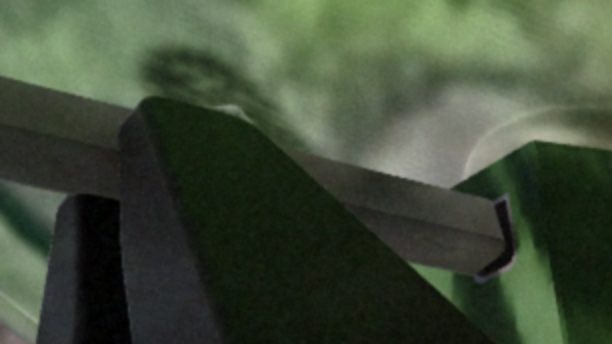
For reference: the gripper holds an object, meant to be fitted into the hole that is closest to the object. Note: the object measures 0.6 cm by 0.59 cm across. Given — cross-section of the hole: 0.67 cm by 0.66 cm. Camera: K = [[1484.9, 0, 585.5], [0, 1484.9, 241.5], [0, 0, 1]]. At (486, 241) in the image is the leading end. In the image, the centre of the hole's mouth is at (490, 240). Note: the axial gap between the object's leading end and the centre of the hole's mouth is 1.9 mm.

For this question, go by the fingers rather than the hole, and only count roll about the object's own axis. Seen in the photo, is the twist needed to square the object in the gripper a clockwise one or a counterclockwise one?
It's a counterclockwise twist.
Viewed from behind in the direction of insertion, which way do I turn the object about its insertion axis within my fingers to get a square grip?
Anticlockwise
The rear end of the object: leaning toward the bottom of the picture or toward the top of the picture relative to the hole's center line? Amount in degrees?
Up, 6°
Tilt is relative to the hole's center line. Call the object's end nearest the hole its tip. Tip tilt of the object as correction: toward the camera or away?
As correction, the tip should be tilted 5° toward the camera.
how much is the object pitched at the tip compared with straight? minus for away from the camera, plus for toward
-5°
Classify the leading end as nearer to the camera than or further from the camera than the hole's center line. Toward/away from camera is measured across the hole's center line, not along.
Nearer
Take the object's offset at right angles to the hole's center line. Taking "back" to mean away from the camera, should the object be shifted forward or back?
back
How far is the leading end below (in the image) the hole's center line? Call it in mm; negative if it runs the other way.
0
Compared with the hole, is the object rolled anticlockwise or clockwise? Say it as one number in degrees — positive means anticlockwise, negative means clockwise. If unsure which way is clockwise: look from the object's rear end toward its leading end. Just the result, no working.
14
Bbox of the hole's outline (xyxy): [467, 199, 515, 280]
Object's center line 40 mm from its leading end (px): (129, 161)
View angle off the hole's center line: 53°
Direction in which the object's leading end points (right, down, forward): [0.68, 0.16, 0.71]
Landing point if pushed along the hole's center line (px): (501, 242)
